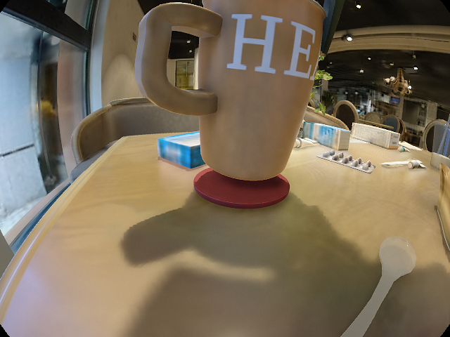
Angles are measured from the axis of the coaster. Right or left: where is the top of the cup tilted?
right

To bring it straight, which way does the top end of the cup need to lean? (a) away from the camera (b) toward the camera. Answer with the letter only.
a

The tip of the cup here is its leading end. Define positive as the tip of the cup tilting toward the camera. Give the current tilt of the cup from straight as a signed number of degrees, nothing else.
-11

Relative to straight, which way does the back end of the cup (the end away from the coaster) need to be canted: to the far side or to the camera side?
Far side
